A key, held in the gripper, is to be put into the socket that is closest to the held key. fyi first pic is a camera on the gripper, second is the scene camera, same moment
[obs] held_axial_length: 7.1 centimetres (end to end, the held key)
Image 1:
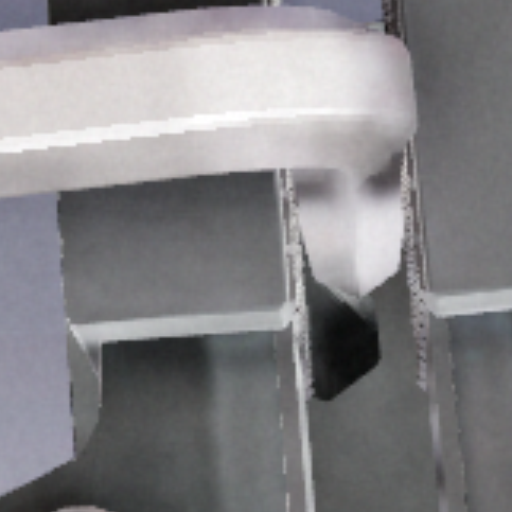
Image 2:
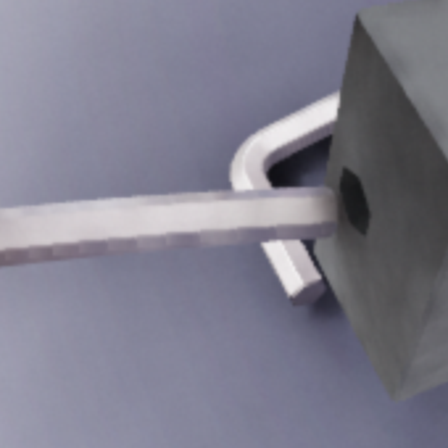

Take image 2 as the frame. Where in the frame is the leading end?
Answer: x=332, y=211
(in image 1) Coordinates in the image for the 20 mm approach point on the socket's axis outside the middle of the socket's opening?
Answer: x=232, y=264
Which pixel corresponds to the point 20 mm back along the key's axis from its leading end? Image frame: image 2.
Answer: x=139, y=224
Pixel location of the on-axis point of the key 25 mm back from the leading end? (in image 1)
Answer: x=350, y=206
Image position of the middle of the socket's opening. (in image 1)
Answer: x=320, y=338
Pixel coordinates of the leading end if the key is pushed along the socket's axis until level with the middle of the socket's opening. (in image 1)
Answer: x=356, y=253
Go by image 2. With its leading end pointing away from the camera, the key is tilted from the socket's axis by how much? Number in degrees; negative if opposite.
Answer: 1
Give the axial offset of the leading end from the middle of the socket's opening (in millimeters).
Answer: 1
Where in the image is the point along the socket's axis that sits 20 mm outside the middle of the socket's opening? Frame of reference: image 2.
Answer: x=159, y=265
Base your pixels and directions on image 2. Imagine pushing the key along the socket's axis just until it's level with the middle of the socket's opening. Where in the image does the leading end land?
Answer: x=339, y=209
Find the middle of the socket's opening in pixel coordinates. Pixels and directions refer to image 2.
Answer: x=354, y=201
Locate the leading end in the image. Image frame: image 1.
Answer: x=353, y=250
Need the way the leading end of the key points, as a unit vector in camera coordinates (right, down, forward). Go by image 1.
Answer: [0.01, 0.19, 0.98]
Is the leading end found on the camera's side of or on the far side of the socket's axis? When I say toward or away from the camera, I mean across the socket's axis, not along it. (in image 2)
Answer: Far side
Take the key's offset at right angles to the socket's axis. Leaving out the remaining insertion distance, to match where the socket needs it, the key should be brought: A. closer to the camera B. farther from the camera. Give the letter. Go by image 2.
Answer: A
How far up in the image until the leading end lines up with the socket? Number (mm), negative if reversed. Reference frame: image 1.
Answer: -5
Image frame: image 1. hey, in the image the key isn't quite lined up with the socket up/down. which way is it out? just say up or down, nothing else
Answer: up
